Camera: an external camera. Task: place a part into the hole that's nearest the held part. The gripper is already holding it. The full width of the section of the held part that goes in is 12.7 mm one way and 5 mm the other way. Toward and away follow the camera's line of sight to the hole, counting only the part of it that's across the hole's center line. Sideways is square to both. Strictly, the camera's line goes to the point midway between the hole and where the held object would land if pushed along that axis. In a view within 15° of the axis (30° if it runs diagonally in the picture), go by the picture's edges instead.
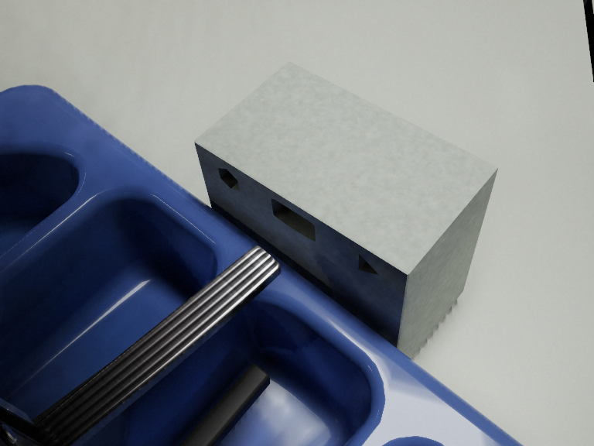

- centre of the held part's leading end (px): (270, 257)
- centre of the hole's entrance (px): (293, 220)
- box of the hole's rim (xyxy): [271, 199, 315, 241]
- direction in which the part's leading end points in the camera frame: [0.72, -0.60, 0.34]
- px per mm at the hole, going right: 3.1
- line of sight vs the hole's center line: 65 degrees
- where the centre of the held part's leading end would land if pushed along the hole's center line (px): (300, 226)

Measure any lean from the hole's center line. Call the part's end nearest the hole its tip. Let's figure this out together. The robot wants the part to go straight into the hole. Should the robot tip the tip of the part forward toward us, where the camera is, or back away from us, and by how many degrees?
Back away from us, 5 degrees.

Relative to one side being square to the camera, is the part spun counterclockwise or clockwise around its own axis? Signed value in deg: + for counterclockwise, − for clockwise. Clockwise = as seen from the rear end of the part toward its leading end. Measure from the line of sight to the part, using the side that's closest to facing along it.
+27

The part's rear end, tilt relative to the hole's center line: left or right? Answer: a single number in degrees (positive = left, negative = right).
+5
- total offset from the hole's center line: 3.2 mm
